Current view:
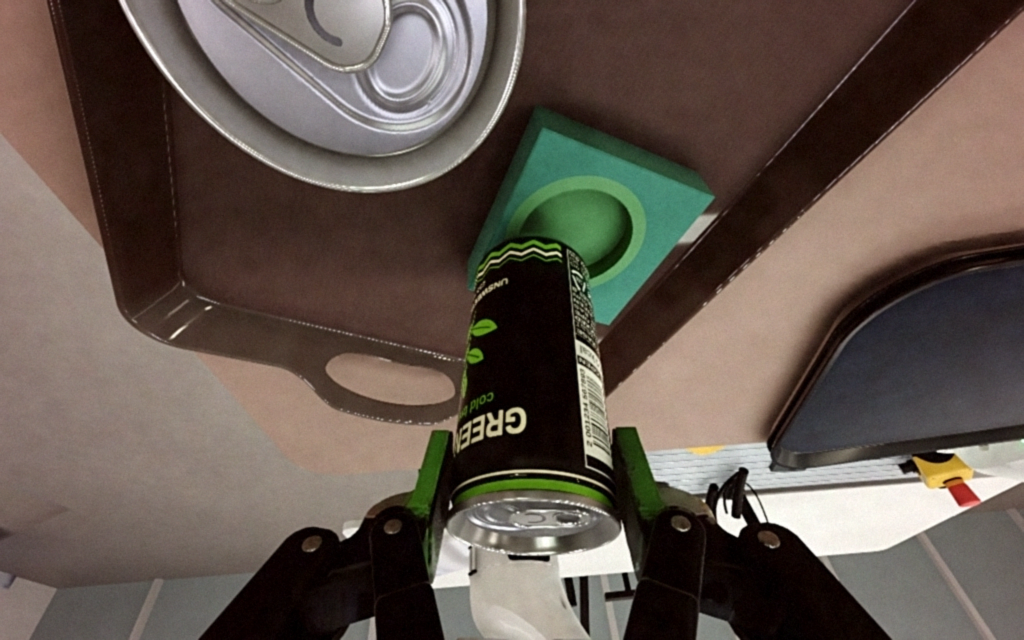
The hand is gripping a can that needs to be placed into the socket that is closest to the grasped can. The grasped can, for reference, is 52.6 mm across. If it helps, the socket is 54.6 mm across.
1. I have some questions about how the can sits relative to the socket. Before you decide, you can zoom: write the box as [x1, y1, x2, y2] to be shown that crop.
[150, 60, 710, 620]
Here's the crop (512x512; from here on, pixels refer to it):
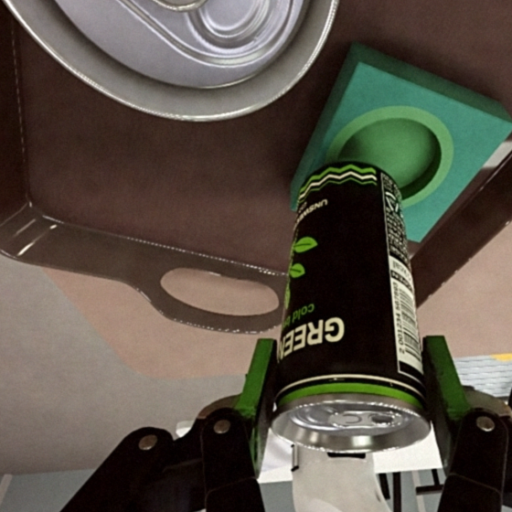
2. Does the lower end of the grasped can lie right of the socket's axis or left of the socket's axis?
Left
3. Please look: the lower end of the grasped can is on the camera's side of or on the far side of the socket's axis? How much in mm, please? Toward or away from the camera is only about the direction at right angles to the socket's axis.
Far side, 5.8 mm
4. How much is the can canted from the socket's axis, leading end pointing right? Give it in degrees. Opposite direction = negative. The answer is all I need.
+6
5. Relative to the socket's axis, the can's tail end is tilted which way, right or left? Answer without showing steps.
Left
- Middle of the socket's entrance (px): (388, 165)
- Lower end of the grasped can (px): (349, 190)
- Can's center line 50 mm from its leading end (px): (349, 264)
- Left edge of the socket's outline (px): (337, 176)
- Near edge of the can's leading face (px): (340, 157)
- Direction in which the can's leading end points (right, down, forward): [0.03, -0.74, 0.67]
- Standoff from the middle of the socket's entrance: 6.0 mm
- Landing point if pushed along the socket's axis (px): (348, 183)
